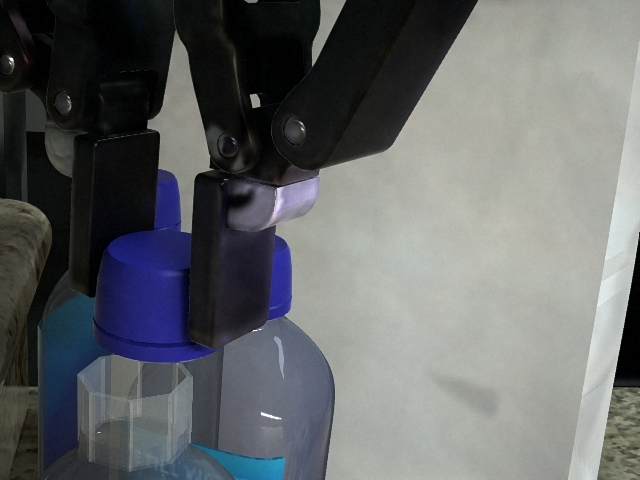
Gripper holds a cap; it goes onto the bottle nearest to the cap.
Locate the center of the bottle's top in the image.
(135, 375)
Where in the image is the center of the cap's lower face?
(162, 335)
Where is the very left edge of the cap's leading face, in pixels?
(92, 334)
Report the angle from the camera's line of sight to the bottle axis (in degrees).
63°
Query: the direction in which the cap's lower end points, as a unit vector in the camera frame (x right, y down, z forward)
[-0.08, 0.94, 0.34]
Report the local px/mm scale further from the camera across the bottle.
2.0
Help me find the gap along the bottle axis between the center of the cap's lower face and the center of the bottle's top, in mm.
8.0 mm
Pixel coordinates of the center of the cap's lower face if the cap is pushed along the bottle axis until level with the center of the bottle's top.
(161, 366)
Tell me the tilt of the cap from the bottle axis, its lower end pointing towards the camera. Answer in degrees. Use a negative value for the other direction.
-1
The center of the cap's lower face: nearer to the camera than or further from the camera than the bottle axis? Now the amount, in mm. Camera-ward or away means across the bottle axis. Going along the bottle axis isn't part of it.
further, 4.8 mm
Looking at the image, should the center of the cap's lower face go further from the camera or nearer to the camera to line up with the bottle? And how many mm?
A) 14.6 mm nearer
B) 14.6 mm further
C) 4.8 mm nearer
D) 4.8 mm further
C
